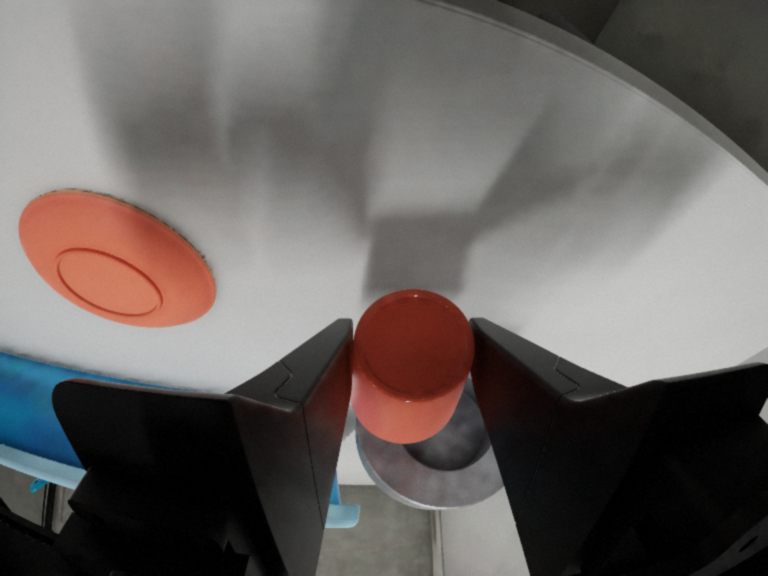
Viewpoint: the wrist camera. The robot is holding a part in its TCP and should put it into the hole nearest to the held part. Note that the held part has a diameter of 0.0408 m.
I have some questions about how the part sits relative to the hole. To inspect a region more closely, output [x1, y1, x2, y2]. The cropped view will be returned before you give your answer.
[190, 200, 540, 550]
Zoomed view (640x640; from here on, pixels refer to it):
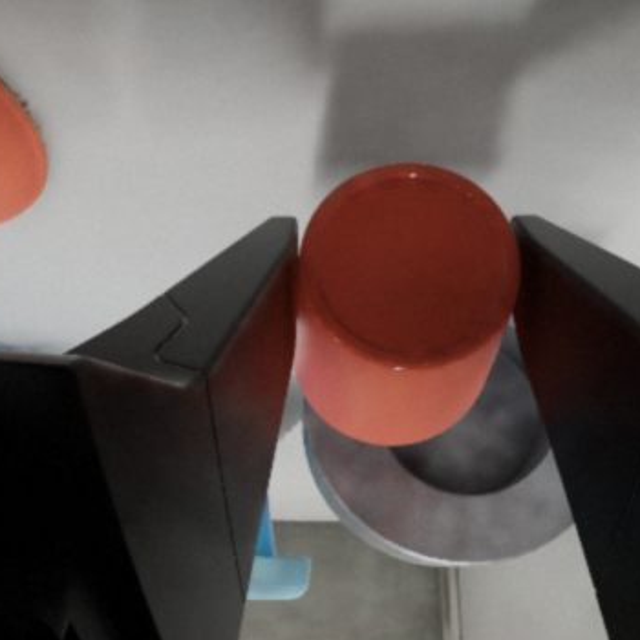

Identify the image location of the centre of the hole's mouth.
x=470, y=401

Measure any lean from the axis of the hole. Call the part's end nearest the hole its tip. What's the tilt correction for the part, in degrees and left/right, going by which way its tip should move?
5° left

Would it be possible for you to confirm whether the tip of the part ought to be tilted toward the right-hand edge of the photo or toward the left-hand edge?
It ought to be tilted toward the left-hand edge.

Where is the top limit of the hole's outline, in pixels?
x=465, y=313

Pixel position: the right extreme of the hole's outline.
x=559, y=399

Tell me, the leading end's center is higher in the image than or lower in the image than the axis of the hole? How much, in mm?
6 mm higher

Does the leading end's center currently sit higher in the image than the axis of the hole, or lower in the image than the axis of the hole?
Higher

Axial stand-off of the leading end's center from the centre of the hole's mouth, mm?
23 mm

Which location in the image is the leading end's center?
x=391, y=347

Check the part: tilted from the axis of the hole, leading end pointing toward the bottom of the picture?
No

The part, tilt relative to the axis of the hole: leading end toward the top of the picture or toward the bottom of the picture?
Up

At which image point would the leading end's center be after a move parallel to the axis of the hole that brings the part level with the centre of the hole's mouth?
x=378, y=377

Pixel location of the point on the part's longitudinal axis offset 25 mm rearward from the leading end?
x=399, y=315

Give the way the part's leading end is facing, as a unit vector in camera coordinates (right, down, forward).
[0.00, 0.47, 0.88]
